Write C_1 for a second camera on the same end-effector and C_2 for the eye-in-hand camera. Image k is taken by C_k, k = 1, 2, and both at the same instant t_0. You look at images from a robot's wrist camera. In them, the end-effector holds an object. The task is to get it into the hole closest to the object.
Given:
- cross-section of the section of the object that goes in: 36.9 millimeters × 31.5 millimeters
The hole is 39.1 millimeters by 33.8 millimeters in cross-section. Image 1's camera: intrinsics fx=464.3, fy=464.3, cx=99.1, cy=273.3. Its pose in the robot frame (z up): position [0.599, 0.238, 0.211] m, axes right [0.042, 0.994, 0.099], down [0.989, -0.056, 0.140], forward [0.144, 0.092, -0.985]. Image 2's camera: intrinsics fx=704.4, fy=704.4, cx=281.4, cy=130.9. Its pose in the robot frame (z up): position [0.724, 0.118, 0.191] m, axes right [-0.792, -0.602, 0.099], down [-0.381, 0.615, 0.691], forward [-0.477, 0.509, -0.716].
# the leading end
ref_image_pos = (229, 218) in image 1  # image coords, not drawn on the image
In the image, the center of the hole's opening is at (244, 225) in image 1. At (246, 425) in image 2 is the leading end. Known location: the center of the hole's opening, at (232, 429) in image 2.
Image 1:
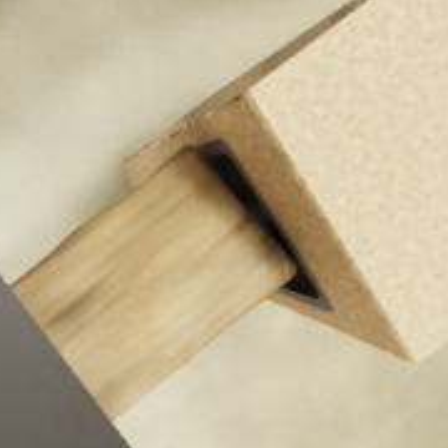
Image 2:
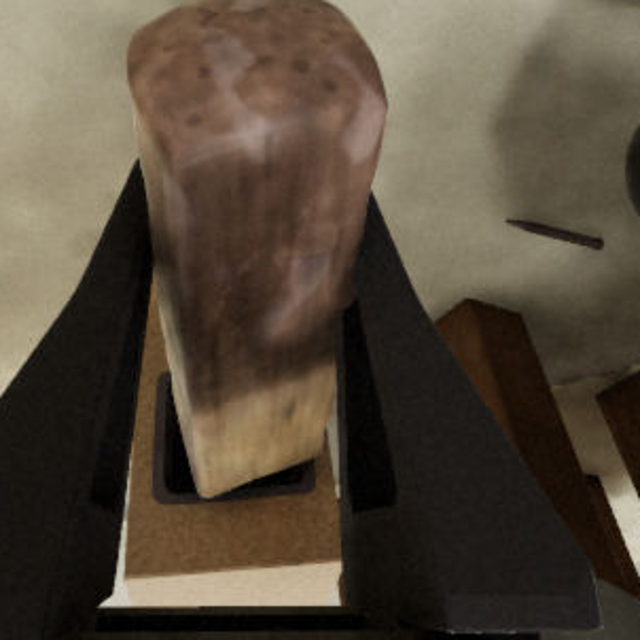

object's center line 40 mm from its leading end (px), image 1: (98, 322)
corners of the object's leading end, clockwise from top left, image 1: (192, 137), (305, 269), (257, 281), (172, 180)
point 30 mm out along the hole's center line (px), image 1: (145, 300)
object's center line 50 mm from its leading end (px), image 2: (247, 345)
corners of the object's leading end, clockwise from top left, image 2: (172, 397), (286, 359), (324, 456), (201, 503)
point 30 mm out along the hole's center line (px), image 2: (233, 379)
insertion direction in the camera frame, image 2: [-0.06, 0.72, 0.69]
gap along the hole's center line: 2 mm
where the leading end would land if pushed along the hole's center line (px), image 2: (246, 429)
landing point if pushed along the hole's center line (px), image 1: (236, 212)
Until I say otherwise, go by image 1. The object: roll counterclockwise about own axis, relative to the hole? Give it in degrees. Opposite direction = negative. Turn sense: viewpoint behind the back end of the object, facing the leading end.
15
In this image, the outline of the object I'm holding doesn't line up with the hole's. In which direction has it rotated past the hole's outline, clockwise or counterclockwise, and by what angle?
Counterclockwise, 15°.
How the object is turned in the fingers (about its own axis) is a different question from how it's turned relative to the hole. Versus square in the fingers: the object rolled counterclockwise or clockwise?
counterclockwise
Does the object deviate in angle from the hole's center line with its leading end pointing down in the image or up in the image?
up
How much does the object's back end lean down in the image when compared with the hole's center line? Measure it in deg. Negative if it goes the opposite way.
2
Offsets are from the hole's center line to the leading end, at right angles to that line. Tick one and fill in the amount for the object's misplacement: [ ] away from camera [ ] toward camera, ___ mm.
Toward camera, 1 mm
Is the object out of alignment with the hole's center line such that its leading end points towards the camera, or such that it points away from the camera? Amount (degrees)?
away, 3°
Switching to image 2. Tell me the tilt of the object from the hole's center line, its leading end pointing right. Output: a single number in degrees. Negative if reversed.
1
